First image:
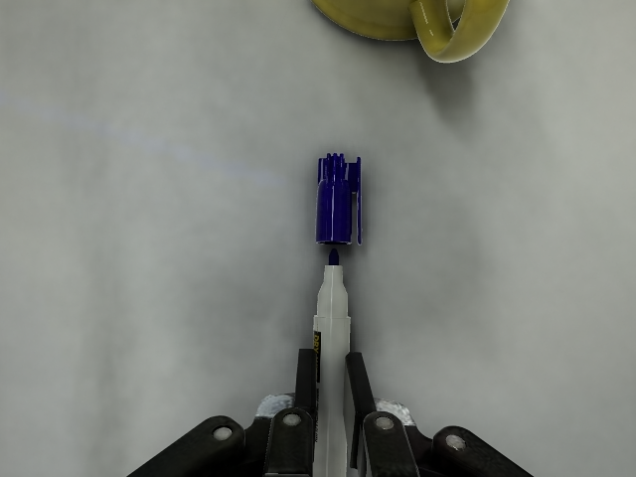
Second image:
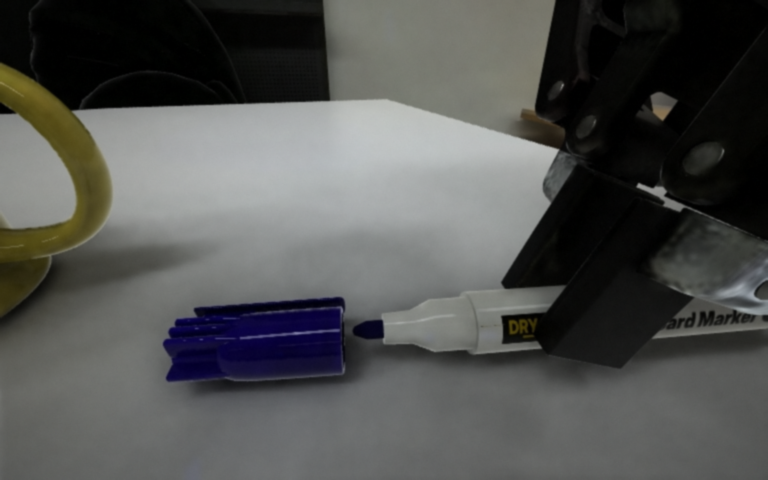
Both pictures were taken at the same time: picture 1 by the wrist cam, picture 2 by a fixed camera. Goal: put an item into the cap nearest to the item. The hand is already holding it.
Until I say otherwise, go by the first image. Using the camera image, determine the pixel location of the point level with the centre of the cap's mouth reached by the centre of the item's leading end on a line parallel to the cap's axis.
(334, 242)
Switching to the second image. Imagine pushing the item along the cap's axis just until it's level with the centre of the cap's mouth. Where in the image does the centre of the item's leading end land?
(342, 331)
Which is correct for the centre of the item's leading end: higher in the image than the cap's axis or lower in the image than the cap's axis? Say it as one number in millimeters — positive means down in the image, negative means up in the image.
-1.8
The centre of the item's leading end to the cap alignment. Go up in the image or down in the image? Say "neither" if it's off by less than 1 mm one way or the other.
Down
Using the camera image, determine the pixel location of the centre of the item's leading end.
(352, 331)
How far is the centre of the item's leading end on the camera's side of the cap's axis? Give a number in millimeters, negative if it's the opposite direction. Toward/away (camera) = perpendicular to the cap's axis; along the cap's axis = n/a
1.4
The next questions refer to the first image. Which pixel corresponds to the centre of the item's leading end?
(334, 248)
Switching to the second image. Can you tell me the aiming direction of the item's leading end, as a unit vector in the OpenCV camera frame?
[-1.00, 0.05, -0.08]
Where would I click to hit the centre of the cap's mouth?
(343, 339)
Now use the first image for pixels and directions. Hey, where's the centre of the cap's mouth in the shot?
(333, 243)
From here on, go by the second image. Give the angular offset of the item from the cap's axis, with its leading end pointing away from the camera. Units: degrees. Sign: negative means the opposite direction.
1
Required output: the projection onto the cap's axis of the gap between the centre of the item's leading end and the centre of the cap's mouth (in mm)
2.3 mm
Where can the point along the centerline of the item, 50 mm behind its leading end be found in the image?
(549, 316)
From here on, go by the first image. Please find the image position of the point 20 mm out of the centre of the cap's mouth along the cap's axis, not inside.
(332, 289)
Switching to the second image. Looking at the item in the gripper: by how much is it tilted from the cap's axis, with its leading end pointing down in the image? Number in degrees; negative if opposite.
0
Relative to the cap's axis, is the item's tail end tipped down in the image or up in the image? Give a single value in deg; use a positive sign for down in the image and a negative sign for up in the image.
0
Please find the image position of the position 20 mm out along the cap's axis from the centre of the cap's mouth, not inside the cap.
(423, 333)
